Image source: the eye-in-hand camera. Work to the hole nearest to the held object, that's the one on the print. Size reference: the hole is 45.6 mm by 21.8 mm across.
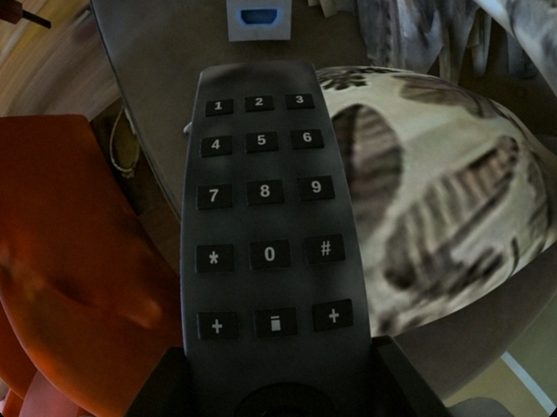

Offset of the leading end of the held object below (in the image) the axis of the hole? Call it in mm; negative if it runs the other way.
6

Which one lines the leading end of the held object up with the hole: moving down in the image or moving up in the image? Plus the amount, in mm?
Up, 6 mm

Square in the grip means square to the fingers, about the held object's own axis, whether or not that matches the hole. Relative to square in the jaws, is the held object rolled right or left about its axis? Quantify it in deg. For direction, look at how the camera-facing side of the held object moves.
Right, 1.9°

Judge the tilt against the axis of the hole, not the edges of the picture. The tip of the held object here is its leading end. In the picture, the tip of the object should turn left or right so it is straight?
right

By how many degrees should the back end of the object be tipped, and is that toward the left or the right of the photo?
2.1°, toward the left.

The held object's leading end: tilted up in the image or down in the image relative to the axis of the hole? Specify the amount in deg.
Up, 18.0°

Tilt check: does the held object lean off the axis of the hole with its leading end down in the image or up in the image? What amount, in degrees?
Up, 18.0°

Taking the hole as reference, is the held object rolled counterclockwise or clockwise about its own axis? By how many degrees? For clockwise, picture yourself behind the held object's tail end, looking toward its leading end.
Counterclockwise, 1.5°

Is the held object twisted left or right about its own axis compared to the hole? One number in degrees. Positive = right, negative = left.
-1.5
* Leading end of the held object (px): [257, 80]
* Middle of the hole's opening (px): [259, 17]
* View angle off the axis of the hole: 5.3°
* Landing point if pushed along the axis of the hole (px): [258, 21]
